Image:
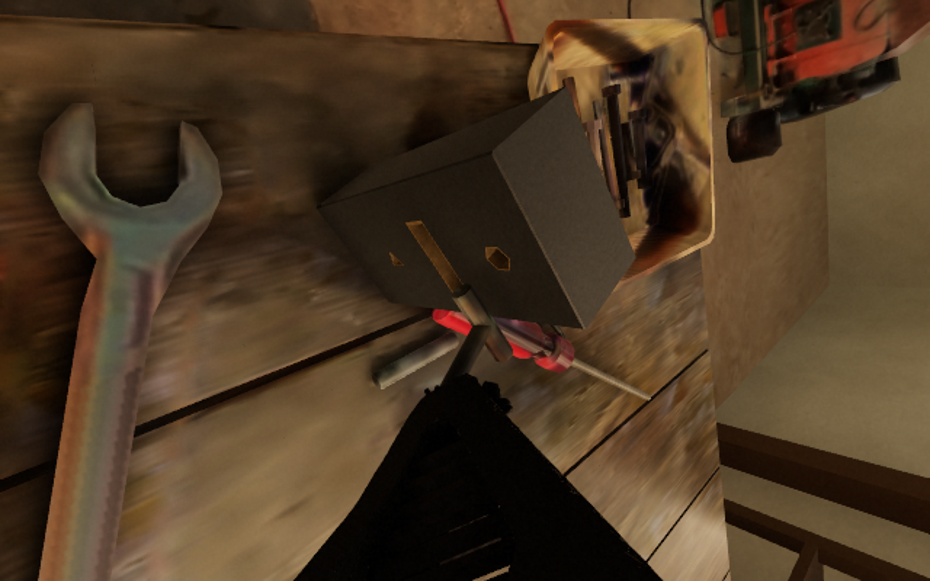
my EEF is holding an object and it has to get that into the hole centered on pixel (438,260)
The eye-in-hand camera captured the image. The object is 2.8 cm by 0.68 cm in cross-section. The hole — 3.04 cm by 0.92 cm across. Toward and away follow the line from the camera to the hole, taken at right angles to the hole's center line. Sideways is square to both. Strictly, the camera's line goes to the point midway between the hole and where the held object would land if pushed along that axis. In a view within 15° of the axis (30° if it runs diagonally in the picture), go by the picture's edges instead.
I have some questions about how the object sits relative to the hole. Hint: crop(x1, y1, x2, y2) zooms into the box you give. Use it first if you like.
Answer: crop(330, 110, 700, 480)
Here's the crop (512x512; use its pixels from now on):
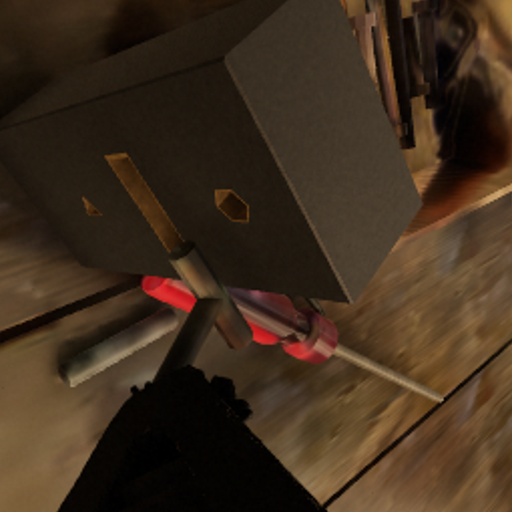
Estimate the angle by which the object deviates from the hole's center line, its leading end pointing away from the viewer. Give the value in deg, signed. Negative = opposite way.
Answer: 15
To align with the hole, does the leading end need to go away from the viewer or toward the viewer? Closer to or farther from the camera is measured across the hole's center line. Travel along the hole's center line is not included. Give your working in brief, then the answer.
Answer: Leading end at [218, 286], hole at [150, 207]
Gap along the axis ≈ 9.4 mm
Pushed straight in, it lands at [241, 259]
Its miss has a component of 25.4 px toward the viewer
Scale that way ≈ 1.93 px/mm
Offset = 25.4 / 1.93 = 13.2 mm
Answer: away
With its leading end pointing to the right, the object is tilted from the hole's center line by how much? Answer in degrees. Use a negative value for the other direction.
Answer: -8
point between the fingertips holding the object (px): [172, 394]
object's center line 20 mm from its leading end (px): [183, 353]
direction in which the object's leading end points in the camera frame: [0.40, -0.65, 0.65]
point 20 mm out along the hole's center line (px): [97, 260]
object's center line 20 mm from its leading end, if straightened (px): [163, 351]
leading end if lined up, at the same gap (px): [126, 231]
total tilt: 17 deg
